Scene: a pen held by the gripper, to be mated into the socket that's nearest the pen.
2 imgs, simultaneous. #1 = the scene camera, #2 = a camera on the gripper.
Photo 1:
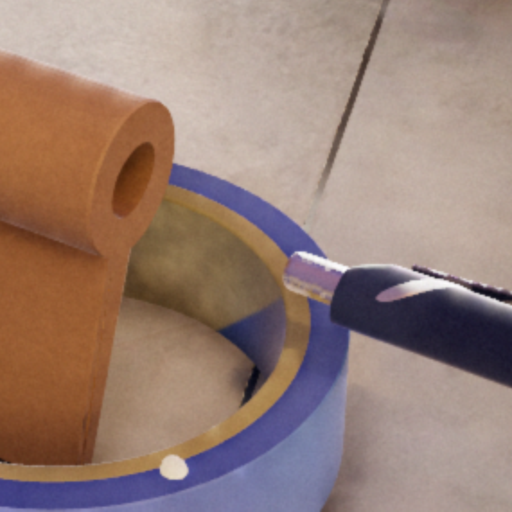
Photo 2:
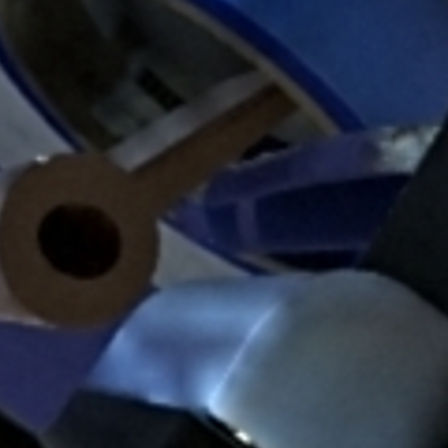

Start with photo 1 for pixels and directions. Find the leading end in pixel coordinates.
(288, 267)
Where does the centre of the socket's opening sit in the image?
(133, 179)
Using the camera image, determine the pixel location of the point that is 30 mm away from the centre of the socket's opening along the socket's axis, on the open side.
(302, 238)
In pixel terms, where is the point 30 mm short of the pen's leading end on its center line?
(467, 332)
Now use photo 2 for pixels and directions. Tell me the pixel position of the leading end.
(192, 216)
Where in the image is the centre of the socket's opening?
(80, 240)
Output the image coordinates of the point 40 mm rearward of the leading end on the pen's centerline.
(375, 192)
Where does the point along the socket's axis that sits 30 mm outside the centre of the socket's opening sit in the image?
(162, 234)
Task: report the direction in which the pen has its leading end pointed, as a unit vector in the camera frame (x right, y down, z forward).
[-0.53, 0.10, 0.84]
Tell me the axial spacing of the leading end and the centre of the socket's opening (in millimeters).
29 mm
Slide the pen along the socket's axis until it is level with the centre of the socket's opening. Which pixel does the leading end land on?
(108, 224)
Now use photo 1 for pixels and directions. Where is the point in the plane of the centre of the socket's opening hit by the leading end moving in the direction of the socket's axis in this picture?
(126, 210)
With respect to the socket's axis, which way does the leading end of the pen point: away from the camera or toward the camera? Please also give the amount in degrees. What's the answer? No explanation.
Toward, 1 degree
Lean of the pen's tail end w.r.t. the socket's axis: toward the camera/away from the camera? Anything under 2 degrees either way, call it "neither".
neither
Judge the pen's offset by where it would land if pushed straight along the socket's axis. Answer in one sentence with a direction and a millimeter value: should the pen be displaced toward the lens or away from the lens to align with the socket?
It should be displaced 1 mm toward the lens.
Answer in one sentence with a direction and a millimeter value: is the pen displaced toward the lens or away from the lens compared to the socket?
It is displaced 1 mm away from the lens.
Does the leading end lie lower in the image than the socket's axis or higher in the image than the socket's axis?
Lower
